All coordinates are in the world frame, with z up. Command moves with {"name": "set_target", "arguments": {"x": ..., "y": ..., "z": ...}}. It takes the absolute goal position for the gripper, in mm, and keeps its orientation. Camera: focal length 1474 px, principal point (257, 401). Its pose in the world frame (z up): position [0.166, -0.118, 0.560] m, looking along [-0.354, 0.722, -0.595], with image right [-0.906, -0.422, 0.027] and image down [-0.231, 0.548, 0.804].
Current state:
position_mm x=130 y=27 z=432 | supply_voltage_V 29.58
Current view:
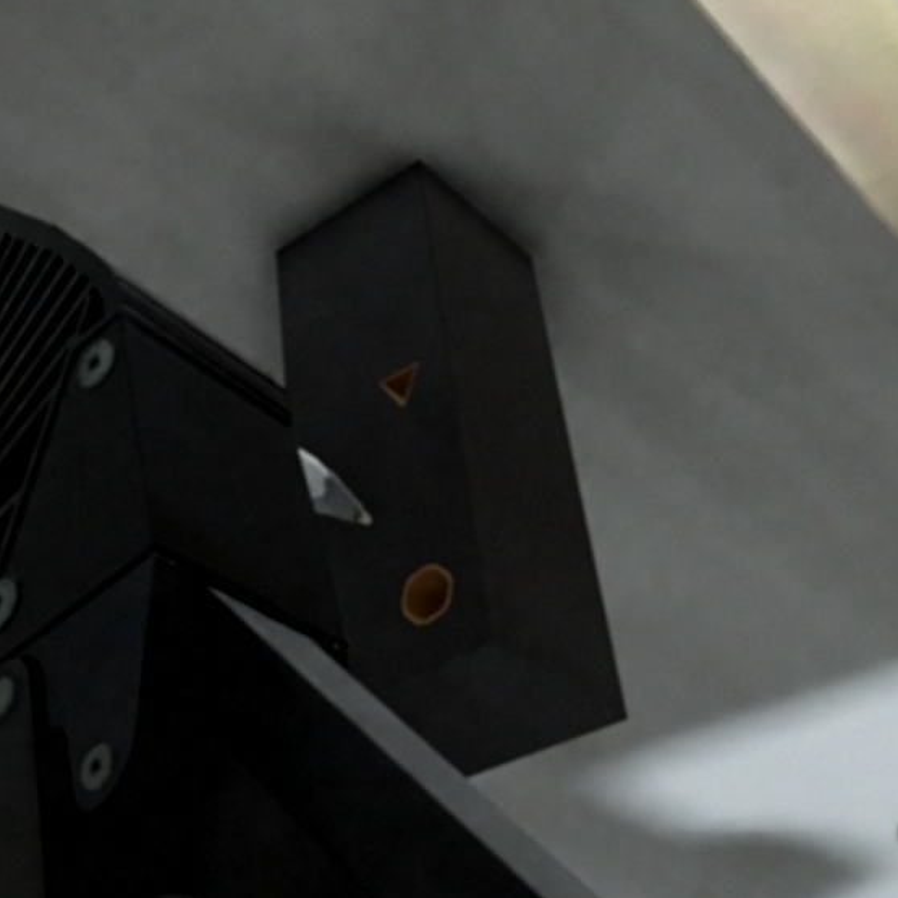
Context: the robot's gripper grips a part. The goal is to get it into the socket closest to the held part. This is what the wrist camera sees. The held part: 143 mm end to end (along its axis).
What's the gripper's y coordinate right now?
27
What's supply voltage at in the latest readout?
29.58 V
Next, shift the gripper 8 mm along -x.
{"name": "set_target", "arguments": {"x": 122, "y": 27, "z": 432}}
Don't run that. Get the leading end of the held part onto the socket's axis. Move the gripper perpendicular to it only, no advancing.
{"name": "set_target", "arguments": {"x": 130, "y": 27, "z": 440}}
